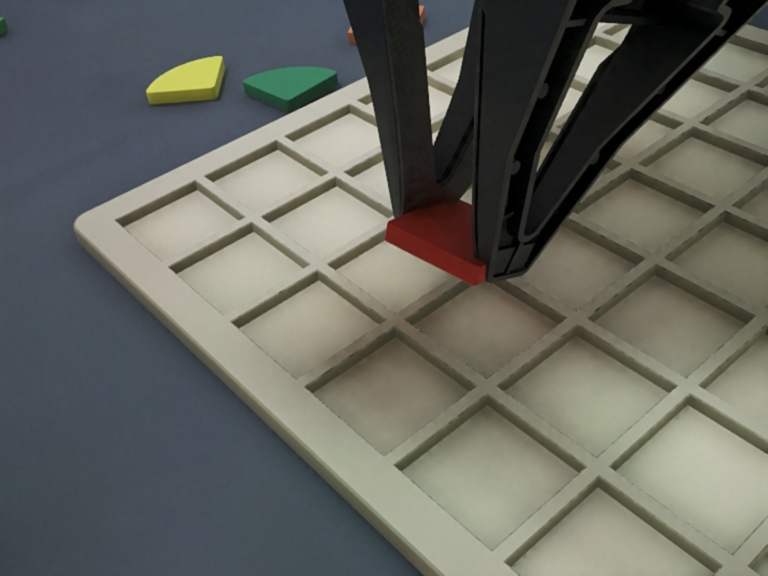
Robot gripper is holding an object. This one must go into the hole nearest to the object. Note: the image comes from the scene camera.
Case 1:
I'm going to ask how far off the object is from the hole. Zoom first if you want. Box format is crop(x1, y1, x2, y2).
crop(330, 170, 640, 480)
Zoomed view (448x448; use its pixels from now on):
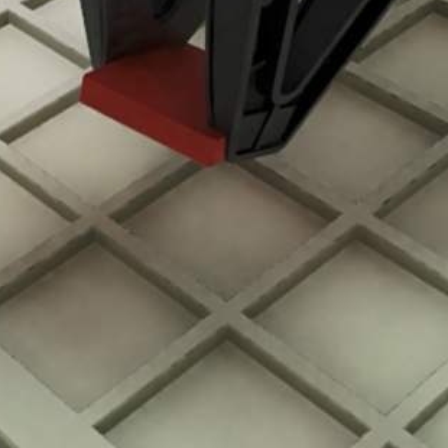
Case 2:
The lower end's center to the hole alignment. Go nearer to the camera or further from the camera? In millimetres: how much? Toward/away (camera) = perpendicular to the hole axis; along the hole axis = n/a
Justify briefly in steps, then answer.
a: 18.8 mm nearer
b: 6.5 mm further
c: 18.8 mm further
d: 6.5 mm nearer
Lower end at (187, 111), hole at (223, 215)
Gap along the axis ≈ 16.3 mm
Pushed straight in, it lands at (189, 188)
Its miss has a component of 26.9 px further from the camera
Scale that way ≈ 4.17 px/mm
Offset = 26.9 / 4.17 = 6.5 mm
Final answer: d
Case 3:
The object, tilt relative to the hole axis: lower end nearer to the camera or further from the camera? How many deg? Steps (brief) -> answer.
If it were straight, the object would be seen about 51° from end-on
It's seen about 64° from end-on
Its tail end leans 64 - 51 = 13° further from the camera, so its lower end points nearer to the camera
Final answer: 13° nearer
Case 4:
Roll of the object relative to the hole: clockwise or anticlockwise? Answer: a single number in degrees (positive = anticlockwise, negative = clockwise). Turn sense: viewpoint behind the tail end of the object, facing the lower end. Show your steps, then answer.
Across its lower end, its midline runs from (124, 81) to (254, 144)
Matched to the hole, that would run from (133, 78) to (246, 148)
So it's rolled about 10° anticlockwise
Final answer: 10
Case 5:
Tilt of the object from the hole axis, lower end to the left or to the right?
left
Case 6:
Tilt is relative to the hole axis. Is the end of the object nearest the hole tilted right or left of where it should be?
left
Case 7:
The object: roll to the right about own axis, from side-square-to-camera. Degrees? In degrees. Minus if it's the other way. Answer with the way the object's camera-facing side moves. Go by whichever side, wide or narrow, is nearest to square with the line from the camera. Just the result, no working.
-29
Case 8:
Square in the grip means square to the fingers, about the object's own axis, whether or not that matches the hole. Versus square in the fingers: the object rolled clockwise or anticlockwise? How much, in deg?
11° anticlockwise
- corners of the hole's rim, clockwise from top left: (108, 216), (221, 140), (341, 213), (226, 301)
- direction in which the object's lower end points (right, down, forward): [-0.15, 0.85, 0.50]
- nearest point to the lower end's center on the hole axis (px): (223, 137)
